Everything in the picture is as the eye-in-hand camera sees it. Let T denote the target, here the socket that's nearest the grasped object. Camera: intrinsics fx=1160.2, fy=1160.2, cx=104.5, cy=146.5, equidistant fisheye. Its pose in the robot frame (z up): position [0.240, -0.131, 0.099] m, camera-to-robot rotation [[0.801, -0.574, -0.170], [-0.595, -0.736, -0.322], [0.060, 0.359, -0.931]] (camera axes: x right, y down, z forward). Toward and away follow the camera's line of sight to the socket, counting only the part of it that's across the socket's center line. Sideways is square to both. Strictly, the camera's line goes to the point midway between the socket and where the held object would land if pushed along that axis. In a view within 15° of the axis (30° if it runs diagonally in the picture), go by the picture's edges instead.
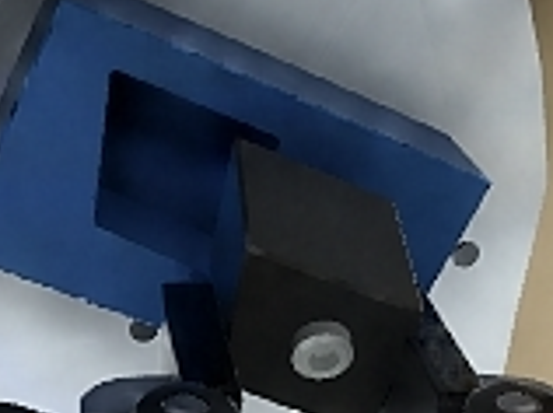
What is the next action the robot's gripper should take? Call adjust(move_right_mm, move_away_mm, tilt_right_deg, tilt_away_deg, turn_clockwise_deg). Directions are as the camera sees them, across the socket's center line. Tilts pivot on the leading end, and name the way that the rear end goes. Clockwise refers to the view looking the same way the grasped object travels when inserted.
adjust(-12.8, -12.5, 10, -10, 0)
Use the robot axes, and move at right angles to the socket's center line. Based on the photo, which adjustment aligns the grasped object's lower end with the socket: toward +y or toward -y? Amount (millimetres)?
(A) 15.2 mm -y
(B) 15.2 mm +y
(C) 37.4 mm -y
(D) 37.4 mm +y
B
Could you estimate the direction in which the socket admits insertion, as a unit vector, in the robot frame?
[0.00, 0.00, -1.00]
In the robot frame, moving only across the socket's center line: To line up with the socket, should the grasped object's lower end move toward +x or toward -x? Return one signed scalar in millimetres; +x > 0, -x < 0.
-9.3
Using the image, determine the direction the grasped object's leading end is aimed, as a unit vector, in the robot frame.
[0.20, 0.12, -0.97]
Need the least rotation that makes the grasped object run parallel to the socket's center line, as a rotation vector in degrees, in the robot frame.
[-7, 12, 0]
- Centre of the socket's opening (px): (181, 184)
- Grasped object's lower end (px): (295, 235)
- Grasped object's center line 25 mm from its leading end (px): (313, 353)
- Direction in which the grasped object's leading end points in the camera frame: [0.03, -0.56, 0.83]
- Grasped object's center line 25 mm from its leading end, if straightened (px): (335, 318)
